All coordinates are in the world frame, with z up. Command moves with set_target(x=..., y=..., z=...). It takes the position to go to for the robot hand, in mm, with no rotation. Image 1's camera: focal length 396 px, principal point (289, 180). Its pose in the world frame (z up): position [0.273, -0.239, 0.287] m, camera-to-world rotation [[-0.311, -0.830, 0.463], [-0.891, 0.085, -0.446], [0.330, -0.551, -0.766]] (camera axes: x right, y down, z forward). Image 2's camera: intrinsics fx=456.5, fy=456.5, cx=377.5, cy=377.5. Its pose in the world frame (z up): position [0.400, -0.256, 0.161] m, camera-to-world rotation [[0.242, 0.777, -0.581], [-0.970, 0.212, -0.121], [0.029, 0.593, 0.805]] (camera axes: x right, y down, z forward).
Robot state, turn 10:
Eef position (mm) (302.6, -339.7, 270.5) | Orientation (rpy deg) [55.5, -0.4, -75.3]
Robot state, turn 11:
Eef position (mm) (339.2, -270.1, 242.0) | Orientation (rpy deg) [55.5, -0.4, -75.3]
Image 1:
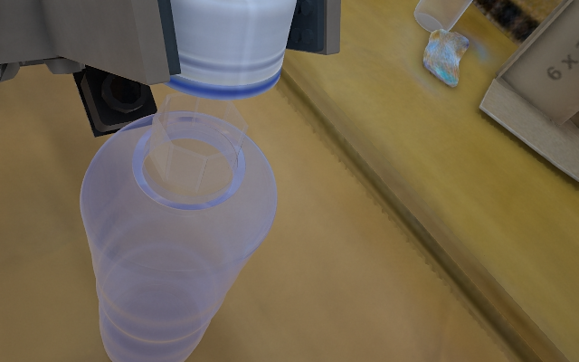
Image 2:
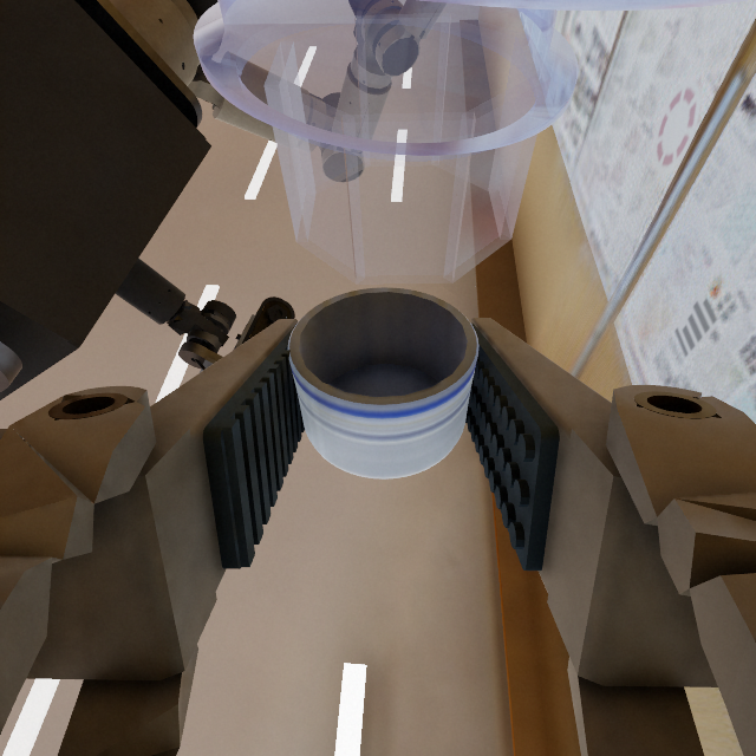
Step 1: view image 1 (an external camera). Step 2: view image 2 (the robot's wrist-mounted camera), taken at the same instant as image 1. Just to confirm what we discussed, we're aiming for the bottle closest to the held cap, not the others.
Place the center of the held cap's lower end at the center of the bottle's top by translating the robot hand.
set_target(x=341.8, y=-272.7, z=215.9)
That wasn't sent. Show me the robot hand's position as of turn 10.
(302.6, -339.7, 270.5)
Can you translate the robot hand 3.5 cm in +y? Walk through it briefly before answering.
Now at (339.2, -270.1, 242.0)
Move by (0.0, 35.0, 0.0)
x: 339.2 + 0.0 = 339.2
y: -270.1 + 35.0 = -235.1
z: 242.0 + 0.0 = 242.0
Answer: set_target(x=339.2, y=-235.1, z=242.0)
